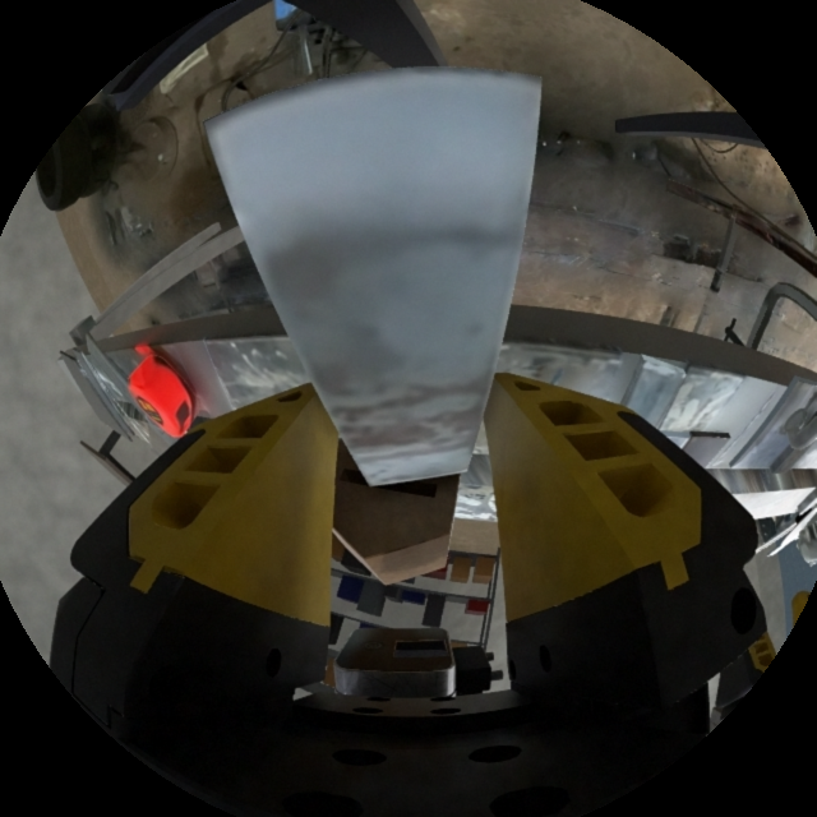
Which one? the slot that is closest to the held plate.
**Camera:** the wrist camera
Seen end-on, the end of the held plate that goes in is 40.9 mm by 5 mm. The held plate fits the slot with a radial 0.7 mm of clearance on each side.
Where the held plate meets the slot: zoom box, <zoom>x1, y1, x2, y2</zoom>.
<zoom>140, 20, 650, 530</zoom>
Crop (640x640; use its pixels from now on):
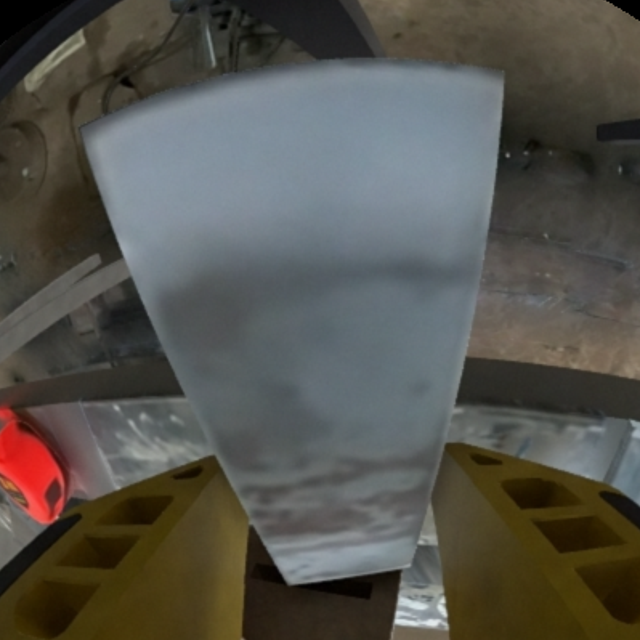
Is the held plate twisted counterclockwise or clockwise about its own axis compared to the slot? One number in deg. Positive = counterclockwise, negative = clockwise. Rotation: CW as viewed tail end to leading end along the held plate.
20.0
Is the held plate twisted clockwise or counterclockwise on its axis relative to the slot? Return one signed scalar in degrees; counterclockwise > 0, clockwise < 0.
20.0
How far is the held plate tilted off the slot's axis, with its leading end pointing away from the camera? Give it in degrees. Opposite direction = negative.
9.6
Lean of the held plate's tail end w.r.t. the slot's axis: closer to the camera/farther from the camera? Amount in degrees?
9.6 deg closer
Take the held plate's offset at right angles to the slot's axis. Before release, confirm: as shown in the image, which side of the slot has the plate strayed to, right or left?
Right
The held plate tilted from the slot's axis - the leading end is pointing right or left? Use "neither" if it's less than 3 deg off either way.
neither
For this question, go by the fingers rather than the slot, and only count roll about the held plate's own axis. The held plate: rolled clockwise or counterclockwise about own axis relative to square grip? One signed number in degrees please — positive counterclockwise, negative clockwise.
6.7
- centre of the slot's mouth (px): (309, 581)
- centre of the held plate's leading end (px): (348, 570)
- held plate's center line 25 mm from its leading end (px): (344, 538)
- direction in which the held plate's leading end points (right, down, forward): [0.07, 0.54, 0.84]
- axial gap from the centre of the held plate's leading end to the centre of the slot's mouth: 5 mm
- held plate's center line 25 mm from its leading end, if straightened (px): (344, 524)
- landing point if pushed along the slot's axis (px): (349, 577)
